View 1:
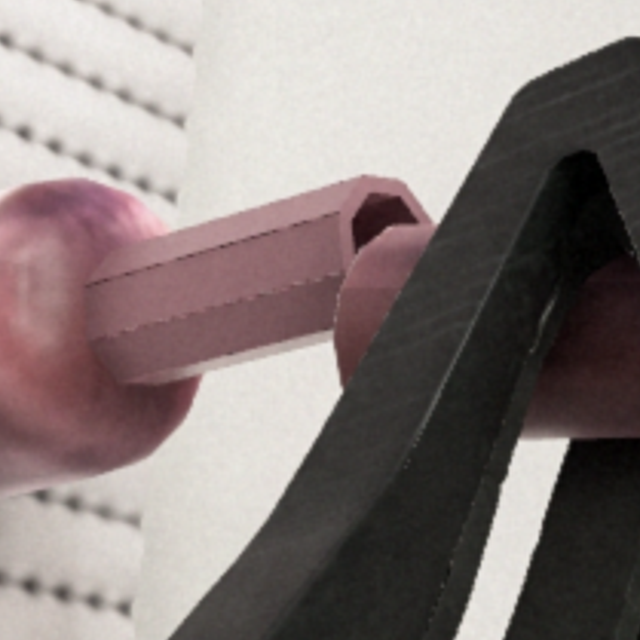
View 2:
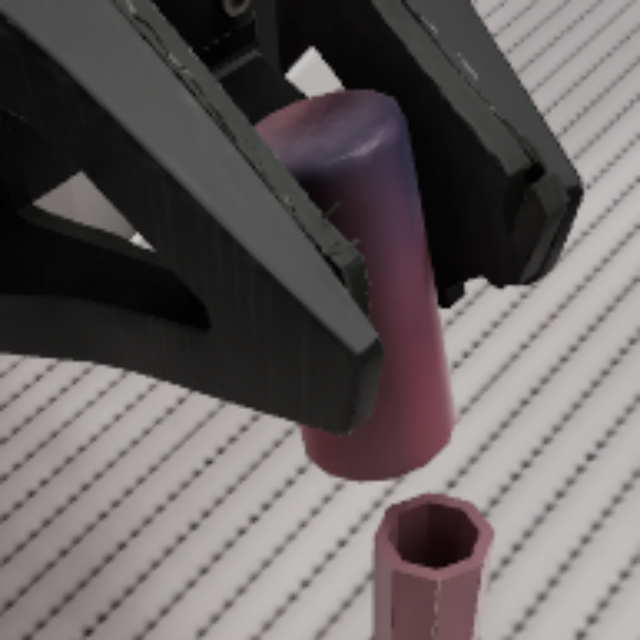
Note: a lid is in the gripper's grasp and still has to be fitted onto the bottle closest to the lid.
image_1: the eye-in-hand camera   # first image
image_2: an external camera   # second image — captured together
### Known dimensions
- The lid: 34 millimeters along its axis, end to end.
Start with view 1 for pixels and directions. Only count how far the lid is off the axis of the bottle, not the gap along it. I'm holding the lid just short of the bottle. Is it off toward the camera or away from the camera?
It's off toward the camera.

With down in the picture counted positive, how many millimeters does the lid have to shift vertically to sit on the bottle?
-6.7 mm

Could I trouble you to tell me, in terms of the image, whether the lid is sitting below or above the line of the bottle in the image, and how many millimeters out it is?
Below, 6.7 mm

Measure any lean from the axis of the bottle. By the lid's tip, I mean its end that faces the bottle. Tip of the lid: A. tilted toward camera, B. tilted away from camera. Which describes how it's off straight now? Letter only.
B

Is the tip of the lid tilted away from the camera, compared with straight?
Yes

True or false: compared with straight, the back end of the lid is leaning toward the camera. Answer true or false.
true

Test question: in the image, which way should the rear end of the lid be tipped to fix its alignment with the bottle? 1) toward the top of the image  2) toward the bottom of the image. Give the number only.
1
